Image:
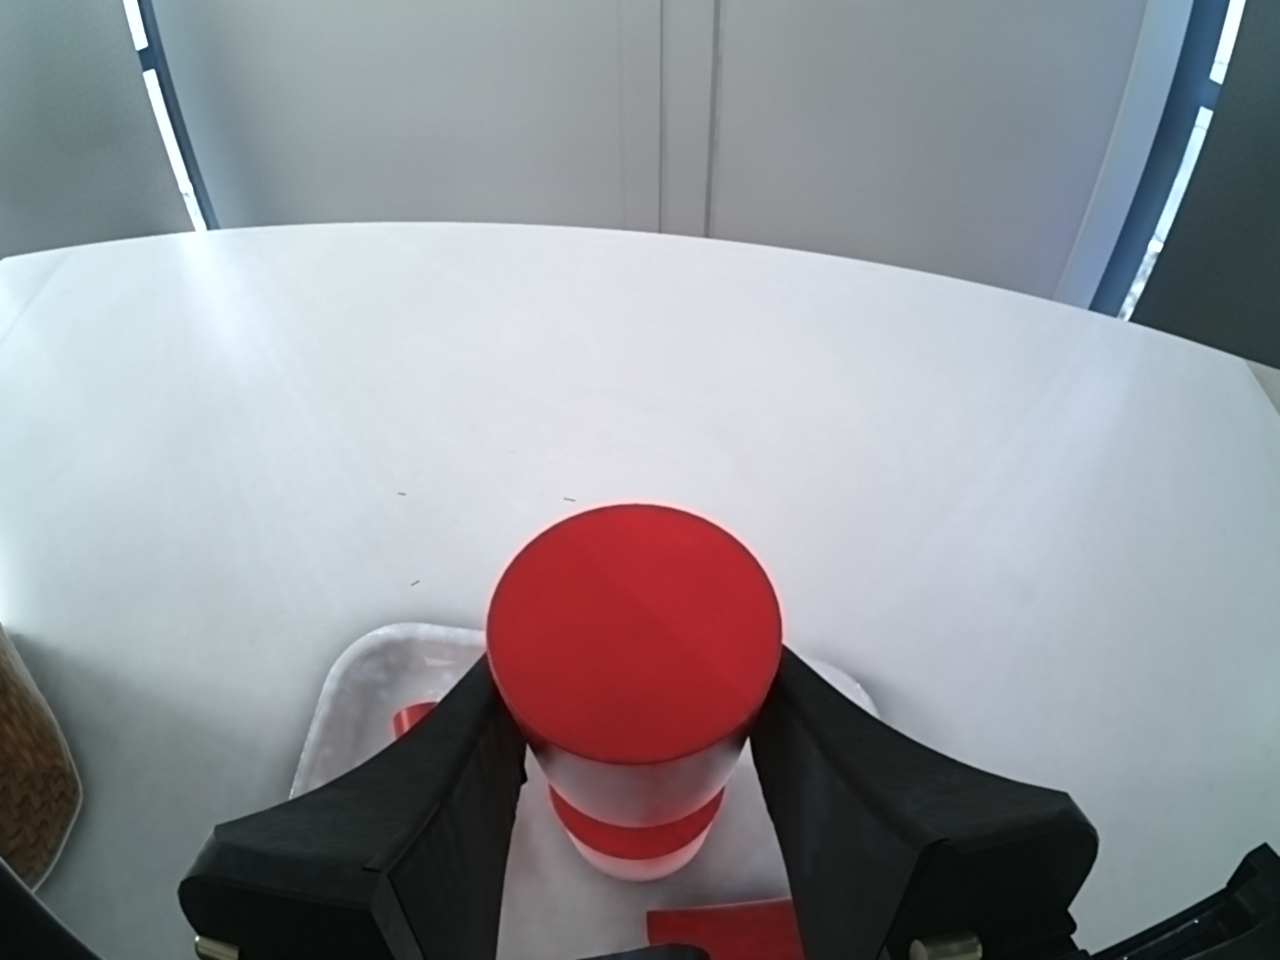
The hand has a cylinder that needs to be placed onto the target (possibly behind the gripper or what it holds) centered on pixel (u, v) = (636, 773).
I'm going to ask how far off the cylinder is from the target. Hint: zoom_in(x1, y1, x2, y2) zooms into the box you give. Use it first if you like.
zoom_in(420, 500, 830, 910)
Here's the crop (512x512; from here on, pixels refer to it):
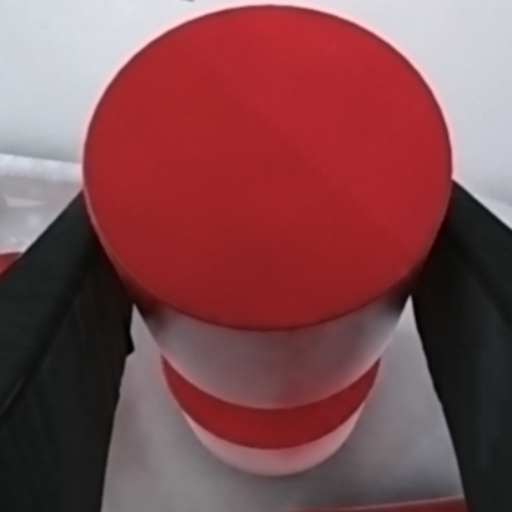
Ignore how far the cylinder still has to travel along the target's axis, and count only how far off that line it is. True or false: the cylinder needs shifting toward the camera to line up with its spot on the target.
True
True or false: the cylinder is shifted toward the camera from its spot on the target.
False
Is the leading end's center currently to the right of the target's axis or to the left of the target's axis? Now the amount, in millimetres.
right, 0.7 mm
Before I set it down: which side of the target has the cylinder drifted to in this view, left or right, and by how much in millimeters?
Right, 0.7 millimeters
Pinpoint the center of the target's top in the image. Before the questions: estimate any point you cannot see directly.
(270, 341)
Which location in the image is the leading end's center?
(272, 282)
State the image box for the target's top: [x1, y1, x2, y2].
[160, 240, 381, 447]
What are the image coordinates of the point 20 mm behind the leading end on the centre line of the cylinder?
(270, 239)
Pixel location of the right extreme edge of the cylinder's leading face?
(402, 275)
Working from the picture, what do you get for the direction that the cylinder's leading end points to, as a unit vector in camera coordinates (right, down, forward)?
[0.01, 0.65, 0.76]
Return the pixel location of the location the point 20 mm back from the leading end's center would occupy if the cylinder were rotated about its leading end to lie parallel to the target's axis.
(270, 237)
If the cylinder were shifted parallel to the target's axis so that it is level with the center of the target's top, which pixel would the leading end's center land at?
(273, 329)
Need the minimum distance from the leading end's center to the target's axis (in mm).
2.7 mm
